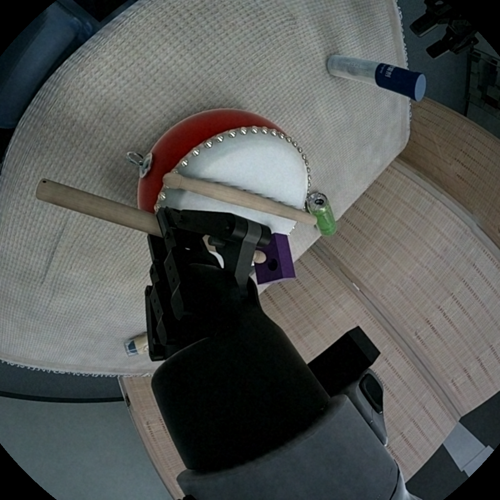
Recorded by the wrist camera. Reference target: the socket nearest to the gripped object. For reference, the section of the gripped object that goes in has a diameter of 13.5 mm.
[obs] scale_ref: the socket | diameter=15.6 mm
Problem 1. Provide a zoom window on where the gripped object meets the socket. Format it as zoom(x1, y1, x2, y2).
zoom(220, 200, 320, 300)
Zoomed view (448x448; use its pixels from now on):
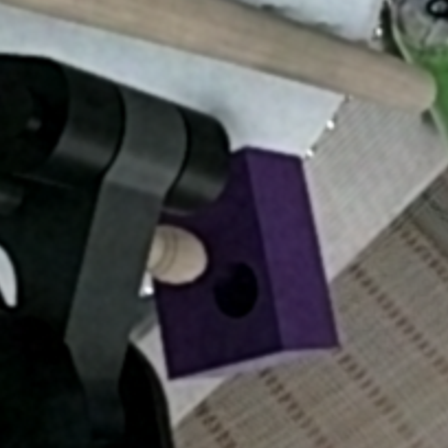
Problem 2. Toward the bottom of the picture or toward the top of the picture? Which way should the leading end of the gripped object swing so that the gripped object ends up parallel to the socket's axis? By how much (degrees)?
up, 11 degrees
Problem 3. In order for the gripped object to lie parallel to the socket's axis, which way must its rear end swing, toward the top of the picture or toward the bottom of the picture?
down
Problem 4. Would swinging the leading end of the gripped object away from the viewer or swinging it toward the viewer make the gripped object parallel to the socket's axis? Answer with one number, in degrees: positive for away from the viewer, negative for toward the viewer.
5
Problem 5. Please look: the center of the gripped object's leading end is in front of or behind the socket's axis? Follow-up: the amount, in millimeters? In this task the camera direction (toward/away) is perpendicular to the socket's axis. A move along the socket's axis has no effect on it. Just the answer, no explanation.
in front, 3.8 mm
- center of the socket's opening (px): [235, 289]
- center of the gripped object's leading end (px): [199, 263]
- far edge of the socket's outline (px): [213, 288]
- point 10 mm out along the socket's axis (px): [211, 288]
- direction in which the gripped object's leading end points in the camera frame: [0.76, 0.24, 0.61]
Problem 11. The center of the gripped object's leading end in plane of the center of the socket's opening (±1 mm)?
no
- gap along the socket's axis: 19.2 mm
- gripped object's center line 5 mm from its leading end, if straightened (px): [186, 262]
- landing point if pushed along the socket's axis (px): [246, 265]
